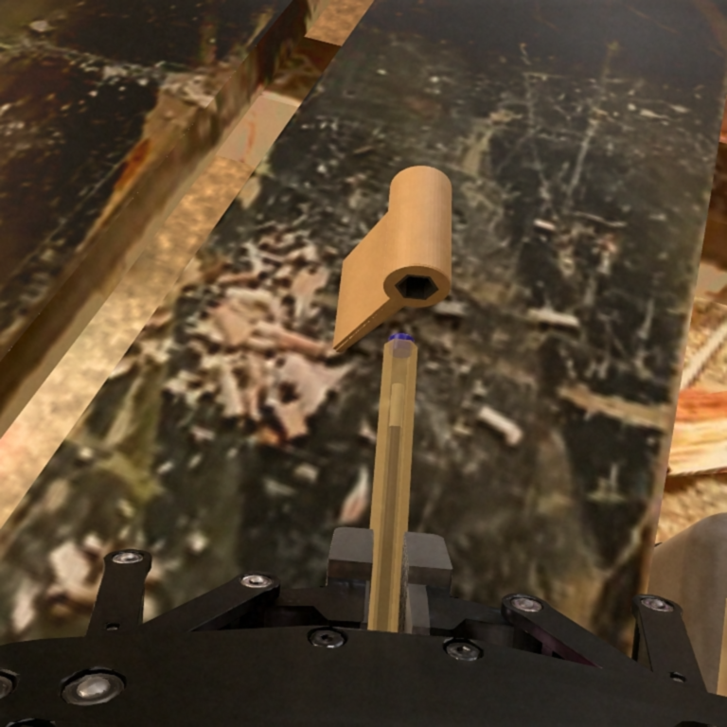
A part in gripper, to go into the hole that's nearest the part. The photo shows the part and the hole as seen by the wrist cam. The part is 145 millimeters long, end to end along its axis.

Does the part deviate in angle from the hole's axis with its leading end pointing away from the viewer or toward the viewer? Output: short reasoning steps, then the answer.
If it were straight, the part would be seen about 57° from end-on
It's seen about 63° from end-on
Its tail end leans 63 - 57 = 6° away from the viewer, so its leading end points toward the viewer
So: Toward
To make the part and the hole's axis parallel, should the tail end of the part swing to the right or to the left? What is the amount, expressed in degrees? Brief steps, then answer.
Leading end at (401, 338)
50 mm back along its center line: (386, 559)
If it were straight, that would be at (389, 554)
The difference has a component of 3.4 px to the left
At about 5.07 px/mm, that's 3.4 / 5.07 = 0.7 mm
Its tail end leans asin(0.7 / 50) = 1° that way, so its leading end points to the right
So: Right, 1 degree
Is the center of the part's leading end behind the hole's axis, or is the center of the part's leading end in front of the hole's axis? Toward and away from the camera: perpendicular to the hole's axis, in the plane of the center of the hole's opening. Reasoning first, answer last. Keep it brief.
Leading end at (401, 338), hole at (416, 287)
Gap along the axis ≈ 18.5 mm
Pushed straight in, it lands at (404, 276)
Its miss has a component of 10.9 px toward the viewer
Scale that way ≈ 2.48 px/mm
Offset = 10.9 / 2.48 = 4.4 mm
So: In front
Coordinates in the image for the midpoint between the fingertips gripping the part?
(385, 571)
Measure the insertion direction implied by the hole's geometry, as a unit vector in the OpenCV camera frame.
[0.08, -0.86, 0.51]
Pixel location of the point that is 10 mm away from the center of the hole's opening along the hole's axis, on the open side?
(415, 319)
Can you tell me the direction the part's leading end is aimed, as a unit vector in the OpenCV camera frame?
[0.09, -0.91, 0.41]
